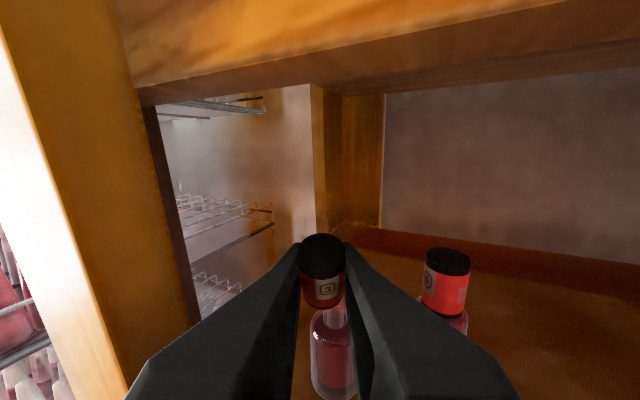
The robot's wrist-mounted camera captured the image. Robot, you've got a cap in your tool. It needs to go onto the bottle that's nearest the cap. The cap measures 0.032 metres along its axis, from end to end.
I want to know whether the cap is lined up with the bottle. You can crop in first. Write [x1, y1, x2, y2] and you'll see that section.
[250, 240, 400, 390]
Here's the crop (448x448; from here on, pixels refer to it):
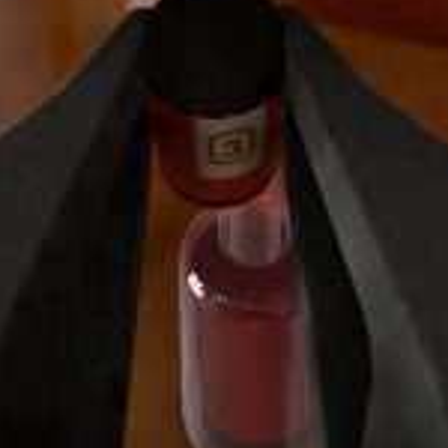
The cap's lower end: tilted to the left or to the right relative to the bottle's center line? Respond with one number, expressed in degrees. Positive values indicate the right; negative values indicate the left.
-1
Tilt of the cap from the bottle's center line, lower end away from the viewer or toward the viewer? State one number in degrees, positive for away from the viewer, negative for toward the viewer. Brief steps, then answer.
If it were straight, the cap would be seen about 53° from end-on
It's seen about 30° from end-on
Its tail end leans 53 - 30 = 23° toward the viewer, so its lower end points away from the viewer
So: 23
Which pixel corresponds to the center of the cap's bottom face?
[217, 147]
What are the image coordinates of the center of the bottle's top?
[253, 184]
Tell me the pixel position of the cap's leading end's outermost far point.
[218, 94]
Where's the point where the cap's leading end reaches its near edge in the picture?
[217, 209]
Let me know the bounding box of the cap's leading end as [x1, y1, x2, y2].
[156, 94, 279, 208]
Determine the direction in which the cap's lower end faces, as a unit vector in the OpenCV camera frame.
[0.02, 0.78, 0.63]
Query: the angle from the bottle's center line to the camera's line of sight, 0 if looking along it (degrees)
50
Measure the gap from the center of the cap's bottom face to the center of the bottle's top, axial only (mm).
8.1
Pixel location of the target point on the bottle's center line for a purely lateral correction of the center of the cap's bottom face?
[253, 145]
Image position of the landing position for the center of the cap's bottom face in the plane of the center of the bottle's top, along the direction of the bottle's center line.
[219, 186]
